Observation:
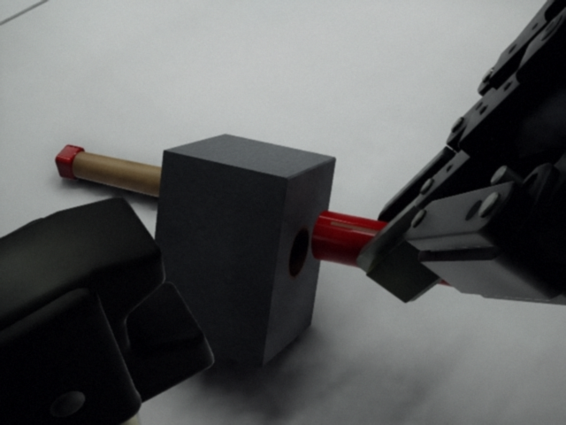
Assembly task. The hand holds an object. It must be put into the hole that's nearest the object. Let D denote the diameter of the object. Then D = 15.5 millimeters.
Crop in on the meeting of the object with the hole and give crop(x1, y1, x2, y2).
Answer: crop(260, 160, 420, 320)
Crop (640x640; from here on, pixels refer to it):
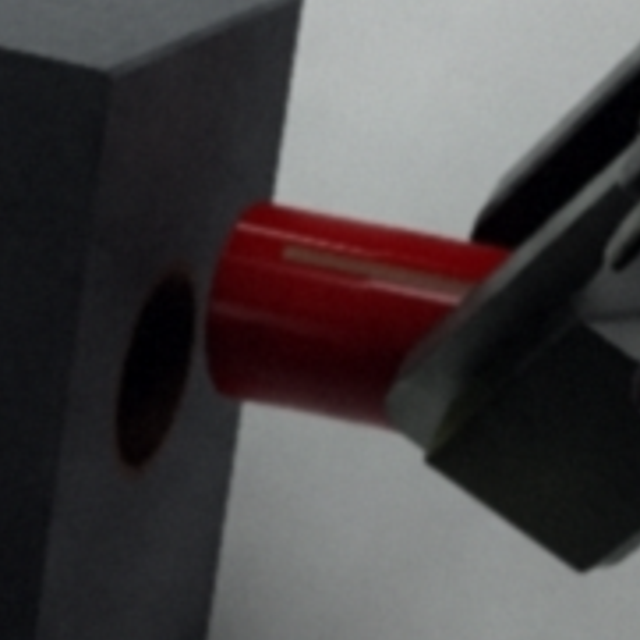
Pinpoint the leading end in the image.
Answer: (242, 299)
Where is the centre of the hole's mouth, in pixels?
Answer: (156, 369)
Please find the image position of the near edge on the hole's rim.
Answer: (124, 362)
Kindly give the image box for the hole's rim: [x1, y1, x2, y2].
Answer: [116, 271, 195, 468]
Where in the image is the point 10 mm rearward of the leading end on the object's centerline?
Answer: (362, 323)
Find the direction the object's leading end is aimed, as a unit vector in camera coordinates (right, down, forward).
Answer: [-0.90, -0.18, 0.39]
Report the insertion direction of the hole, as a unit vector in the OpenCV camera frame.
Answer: [-0.92, -0.22, 0.34]
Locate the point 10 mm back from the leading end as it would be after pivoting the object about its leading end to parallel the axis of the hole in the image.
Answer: (362, 328)
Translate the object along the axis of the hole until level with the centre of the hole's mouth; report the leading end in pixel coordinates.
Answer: (160, 279)
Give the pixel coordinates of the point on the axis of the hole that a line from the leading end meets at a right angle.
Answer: (237, 389)
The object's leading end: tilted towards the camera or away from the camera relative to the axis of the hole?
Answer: Away
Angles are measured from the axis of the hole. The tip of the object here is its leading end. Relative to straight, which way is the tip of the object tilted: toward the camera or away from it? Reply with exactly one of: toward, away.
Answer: away
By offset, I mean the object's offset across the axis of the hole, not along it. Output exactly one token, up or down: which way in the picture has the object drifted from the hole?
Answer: up
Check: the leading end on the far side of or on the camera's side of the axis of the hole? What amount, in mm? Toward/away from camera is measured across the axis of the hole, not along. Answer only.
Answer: Camera's side, 4.4 mm
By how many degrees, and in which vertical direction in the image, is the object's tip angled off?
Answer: 2.1° down
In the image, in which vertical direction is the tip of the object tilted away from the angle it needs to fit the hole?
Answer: Down
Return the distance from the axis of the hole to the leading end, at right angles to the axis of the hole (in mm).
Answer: 8.3 mm
